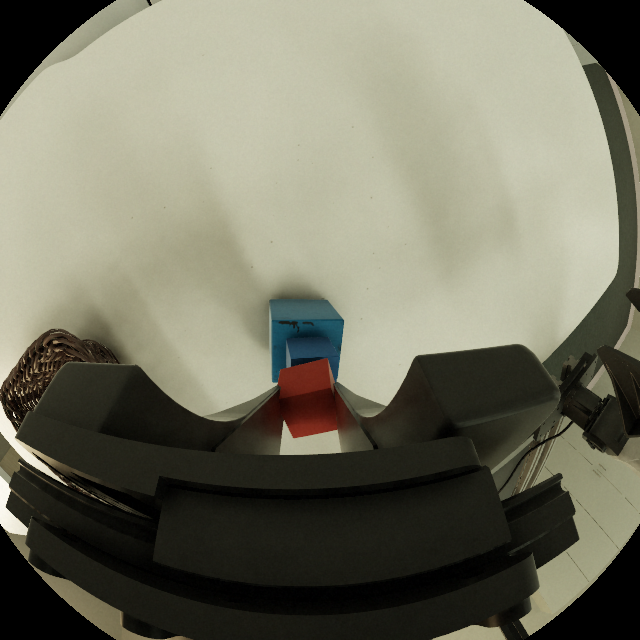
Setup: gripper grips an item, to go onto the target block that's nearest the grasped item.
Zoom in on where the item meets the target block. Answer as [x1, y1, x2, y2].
[250, 350, 350, 450]
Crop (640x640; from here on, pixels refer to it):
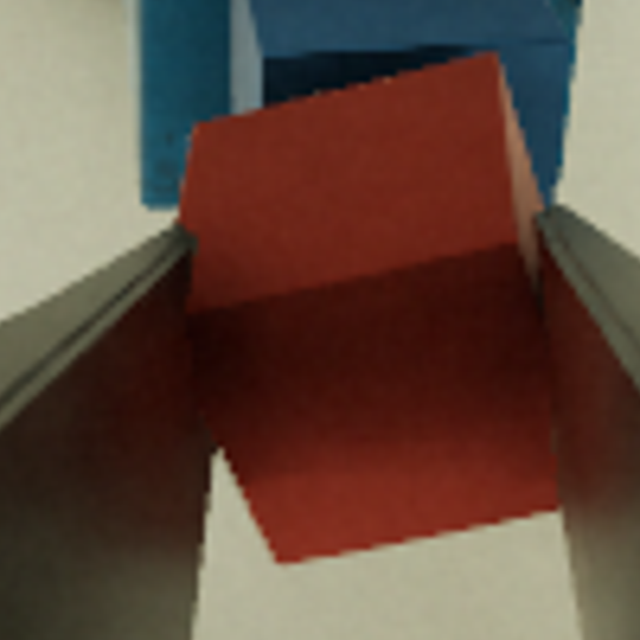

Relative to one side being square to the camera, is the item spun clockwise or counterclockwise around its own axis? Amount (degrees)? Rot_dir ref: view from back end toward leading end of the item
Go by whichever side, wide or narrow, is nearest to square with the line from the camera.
Counterclockwise, 16 deg

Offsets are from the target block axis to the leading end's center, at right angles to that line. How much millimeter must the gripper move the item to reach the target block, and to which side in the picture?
3 mm to the right

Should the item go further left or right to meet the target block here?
right

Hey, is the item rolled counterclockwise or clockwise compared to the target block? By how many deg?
Counterclockwise, 18 deg

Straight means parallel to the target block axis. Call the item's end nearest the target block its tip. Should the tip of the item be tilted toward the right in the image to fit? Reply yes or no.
no

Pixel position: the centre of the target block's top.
[413, 180]

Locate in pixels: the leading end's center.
[387, 213]

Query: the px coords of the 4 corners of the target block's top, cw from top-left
[259, 53], [574, 37], [549, 290], [260, 313]

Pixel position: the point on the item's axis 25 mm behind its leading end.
[387, 389]

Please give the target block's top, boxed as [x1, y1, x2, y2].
[259, 37, 574, 313]

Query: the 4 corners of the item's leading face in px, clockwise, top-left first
[191, 121], [496, 47], [571, 295], [290, 359]

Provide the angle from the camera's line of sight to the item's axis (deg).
35 deg

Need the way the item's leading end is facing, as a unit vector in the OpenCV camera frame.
[-0.03, -0.36, 0.93]

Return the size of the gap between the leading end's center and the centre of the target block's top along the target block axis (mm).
5 mm

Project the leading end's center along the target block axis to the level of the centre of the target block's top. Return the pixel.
[378, 184]

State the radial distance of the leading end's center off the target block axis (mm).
3 mm
